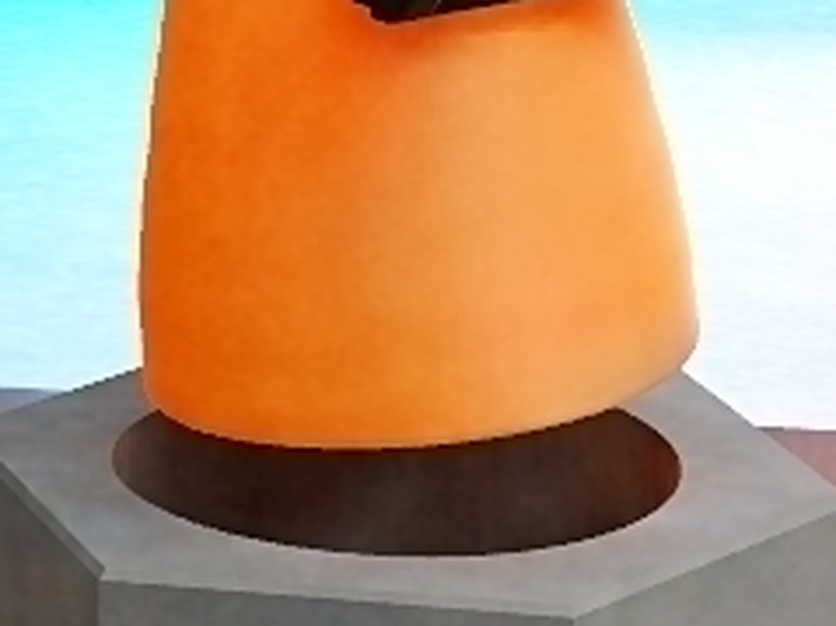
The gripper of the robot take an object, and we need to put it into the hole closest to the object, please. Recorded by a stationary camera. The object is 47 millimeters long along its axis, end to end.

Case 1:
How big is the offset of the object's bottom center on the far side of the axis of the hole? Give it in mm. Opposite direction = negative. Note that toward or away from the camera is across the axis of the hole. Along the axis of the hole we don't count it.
0

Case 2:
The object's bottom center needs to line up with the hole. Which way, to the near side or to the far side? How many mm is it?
0 mm

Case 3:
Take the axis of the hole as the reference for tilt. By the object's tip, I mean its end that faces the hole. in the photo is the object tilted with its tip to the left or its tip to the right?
right

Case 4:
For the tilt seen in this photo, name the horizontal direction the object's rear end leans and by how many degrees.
Left, 7°
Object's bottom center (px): [429, 366]
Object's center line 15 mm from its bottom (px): [407, 143]
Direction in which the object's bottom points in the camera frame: [0.06, 0.95, 0.30]
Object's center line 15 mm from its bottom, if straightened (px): [436, 143]
